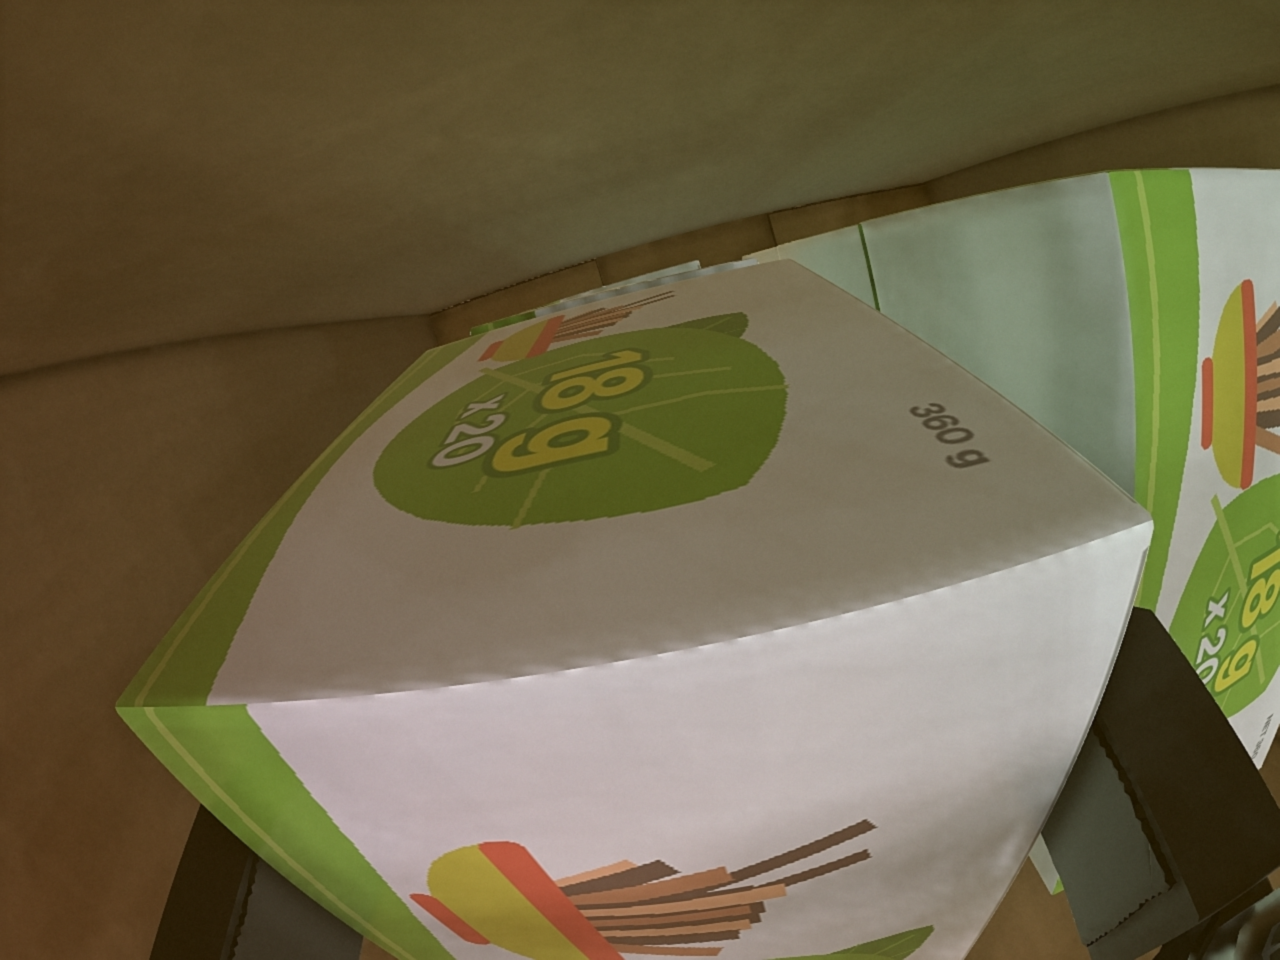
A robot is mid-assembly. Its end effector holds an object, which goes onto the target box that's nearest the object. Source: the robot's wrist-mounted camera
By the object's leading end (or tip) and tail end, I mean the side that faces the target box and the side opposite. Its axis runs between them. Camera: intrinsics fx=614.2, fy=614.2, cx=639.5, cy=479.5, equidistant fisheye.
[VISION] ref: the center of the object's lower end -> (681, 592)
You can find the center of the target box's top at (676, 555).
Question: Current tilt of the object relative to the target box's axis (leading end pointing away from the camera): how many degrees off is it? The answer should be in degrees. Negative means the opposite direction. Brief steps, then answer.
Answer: If it were straight, the object would be seen about 28° from end-on
It's seen about 39° from end-on
Its tail end leans 39 - 28 = 11° further from the camera, so its leading end points nearer to the camera
Answer: -11
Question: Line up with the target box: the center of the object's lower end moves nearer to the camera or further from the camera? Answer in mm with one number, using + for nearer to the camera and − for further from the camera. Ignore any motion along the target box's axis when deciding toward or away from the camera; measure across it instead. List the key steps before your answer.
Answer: Leading end at (681, 592), target box at (676, 555)
Gap along the axis ≈ 19.5 mm
Pushed straight on, it lands at (676, 557)
Its miss has a component of 2.1 px further from the camera
Scale that way ≈ 3.44 px/mm
Offset = 2.1 / 3.44 = 0.6 mm
Answer: +0.6
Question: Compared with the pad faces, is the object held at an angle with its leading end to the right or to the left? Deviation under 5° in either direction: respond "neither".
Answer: neither
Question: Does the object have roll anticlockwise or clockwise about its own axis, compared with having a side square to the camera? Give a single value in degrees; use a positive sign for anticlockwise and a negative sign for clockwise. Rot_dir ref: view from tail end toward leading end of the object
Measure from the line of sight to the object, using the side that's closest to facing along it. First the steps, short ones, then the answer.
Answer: Across its leading end, its midline runs from (537, 619) to (831, 558)
Square to the camera, that would run from (531, 605) to (831, 574)
So it's rolled about 7° anticlockwise
Answer: +7
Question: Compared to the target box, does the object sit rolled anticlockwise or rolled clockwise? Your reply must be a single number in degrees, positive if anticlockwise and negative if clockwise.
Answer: 0
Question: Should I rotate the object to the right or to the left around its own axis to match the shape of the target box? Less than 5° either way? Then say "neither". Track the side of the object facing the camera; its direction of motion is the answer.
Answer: neither
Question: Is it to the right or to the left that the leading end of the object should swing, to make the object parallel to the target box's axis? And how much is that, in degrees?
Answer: 1° left
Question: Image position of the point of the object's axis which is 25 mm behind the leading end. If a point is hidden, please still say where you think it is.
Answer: (689, 668)
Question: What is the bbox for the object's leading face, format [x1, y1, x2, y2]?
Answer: [425, 256, 841, 777]
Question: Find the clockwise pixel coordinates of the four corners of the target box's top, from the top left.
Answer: (466, 328), (758, 255), (832, 719), (612, 766)
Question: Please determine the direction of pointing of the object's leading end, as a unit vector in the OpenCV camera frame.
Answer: [-0.01, -0.47, 0.88]
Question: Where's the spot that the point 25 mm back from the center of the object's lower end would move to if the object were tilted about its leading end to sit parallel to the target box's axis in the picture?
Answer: (690, 651)
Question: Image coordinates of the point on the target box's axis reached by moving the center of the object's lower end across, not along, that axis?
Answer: (681, 590)
